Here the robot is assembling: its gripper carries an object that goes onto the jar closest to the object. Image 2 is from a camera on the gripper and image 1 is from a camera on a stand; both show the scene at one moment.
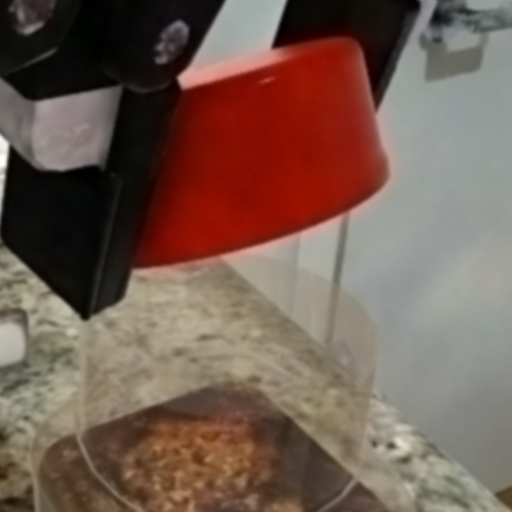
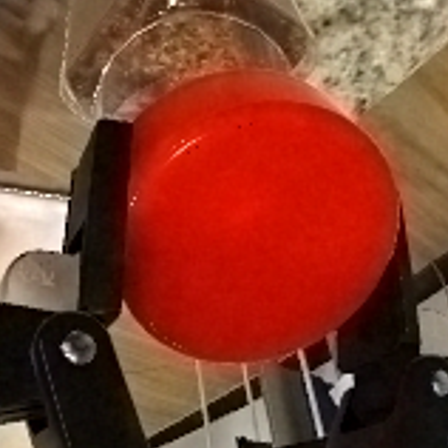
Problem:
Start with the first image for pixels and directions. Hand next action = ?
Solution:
Swing the object's rear end 17° right and 11° to the near side, pivoting on its leading end. Move the object 3.1 mm right and 5.1 mm to the near side. Then push it straight on.
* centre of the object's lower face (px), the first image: (214, 207)
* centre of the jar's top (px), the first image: (226, 319)
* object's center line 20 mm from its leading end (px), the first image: (185, 90)
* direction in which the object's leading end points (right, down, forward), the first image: [0.26, 0.94, 0.21]
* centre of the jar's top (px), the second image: (206, 156)
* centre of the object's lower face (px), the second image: (236, 198)
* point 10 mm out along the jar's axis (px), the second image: (211, 186)
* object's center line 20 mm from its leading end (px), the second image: (264, 245)
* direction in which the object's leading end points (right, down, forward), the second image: [-0.22, -0.37, 0.90]
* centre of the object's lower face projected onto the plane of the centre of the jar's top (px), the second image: (224, 141)
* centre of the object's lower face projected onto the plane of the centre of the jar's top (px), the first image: (209, 302)
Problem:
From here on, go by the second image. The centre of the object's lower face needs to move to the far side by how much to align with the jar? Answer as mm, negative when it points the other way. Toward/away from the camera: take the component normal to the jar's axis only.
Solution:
3.6
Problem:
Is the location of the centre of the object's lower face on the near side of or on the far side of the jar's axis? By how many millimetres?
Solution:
near side, 3.6 mm
